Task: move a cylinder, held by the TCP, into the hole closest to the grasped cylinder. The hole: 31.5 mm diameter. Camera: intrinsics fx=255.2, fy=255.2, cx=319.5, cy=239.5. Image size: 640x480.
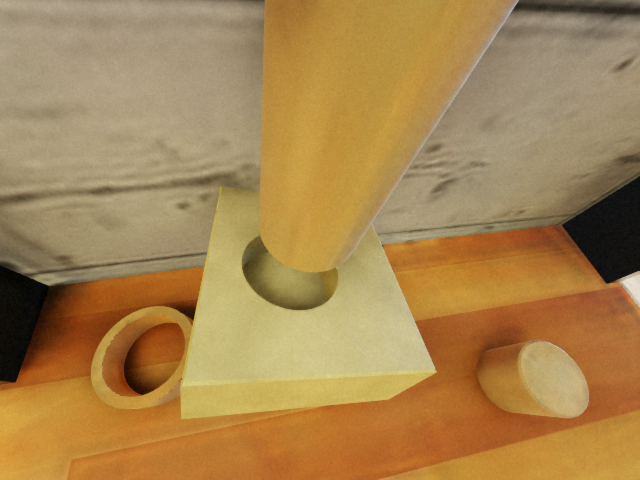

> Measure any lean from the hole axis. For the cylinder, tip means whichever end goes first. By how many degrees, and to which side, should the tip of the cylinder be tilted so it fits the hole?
4° to the left

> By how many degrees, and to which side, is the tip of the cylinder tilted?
4° to the right

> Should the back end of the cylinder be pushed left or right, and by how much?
Right, 4°

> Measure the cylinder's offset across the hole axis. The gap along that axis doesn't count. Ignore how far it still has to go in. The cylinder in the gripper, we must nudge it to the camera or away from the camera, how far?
To the camera, 3.4 mm.

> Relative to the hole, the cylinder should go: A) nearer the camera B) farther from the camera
A

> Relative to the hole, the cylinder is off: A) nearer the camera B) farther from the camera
B

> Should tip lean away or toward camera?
toward

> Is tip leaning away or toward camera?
away

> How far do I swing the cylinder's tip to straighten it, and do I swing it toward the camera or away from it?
16°, toward the camera
